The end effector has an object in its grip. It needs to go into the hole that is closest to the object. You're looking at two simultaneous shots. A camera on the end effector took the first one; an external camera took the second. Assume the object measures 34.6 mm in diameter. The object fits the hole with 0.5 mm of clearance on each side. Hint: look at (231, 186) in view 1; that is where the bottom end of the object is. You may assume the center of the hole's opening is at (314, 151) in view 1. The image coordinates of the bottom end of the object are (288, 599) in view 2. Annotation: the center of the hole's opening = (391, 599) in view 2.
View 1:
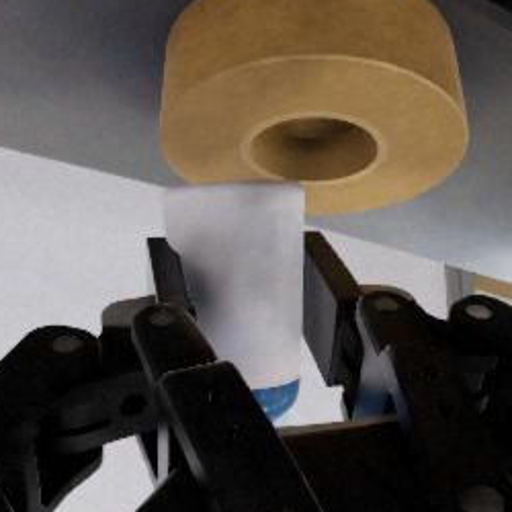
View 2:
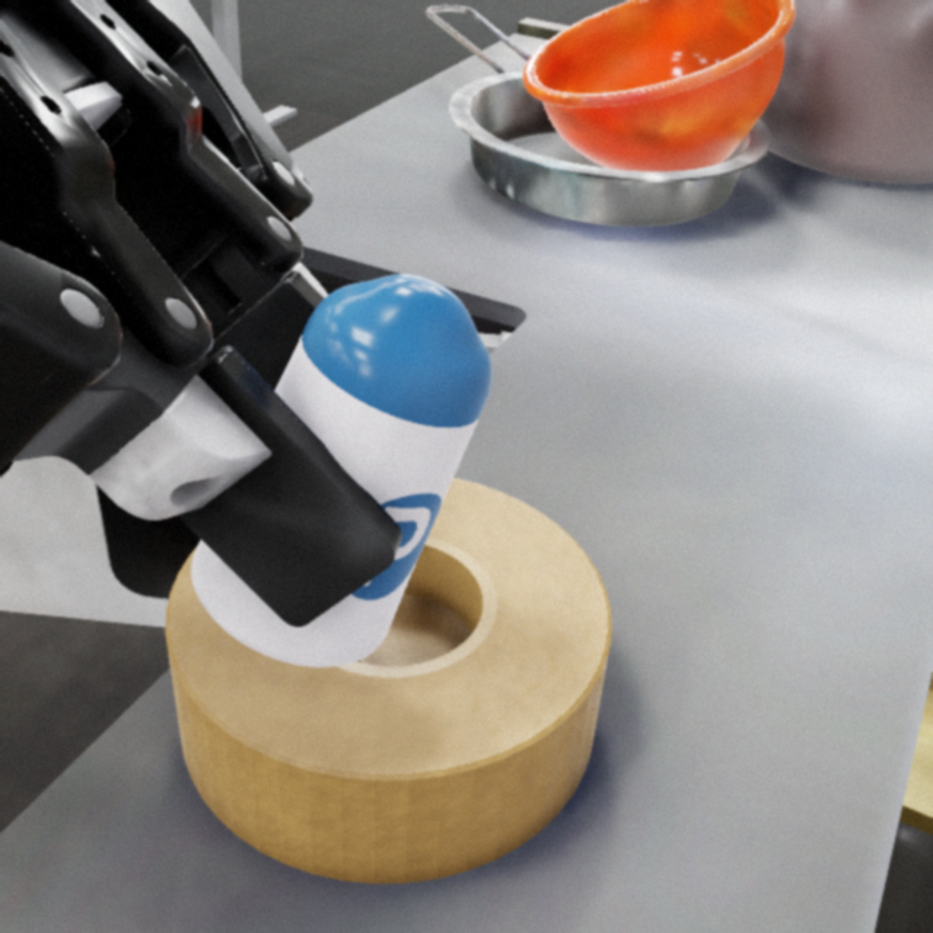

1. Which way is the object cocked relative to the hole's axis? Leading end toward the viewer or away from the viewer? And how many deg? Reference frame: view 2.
Toward, 4°

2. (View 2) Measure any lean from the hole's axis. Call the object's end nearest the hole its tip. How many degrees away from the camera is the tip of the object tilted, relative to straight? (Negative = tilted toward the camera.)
-4°

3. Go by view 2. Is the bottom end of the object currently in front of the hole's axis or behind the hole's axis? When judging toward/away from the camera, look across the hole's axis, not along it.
In front

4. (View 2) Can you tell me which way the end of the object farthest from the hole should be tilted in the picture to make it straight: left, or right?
Left

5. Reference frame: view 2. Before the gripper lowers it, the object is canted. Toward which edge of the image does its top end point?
Right
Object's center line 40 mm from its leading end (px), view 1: (239, 352)
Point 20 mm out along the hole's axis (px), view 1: (314, 219)
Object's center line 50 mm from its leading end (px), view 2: (404, 348)
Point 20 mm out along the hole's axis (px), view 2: (393, 518)
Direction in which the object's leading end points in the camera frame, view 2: [-0.41, 0.79, 0.45]
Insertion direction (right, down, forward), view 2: [-0.05, 0.81, 0.59]
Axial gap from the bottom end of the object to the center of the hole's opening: 20 mm
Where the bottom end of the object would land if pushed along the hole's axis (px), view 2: (293, 680)
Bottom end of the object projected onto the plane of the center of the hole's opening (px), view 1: (234, 116)

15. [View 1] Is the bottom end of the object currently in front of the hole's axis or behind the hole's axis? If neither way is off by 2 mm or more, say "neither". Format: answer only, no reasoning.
In front

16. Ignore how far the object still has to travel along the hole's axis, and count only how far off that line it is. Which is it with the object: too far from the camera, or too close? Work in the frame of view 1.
Too close to the camera, 18 mm.

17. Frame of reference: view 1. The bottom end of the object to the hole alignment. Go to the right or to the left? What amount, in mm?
Right, 21 mm

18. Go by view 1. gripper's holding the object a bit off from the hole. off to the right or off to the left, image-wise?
to the left
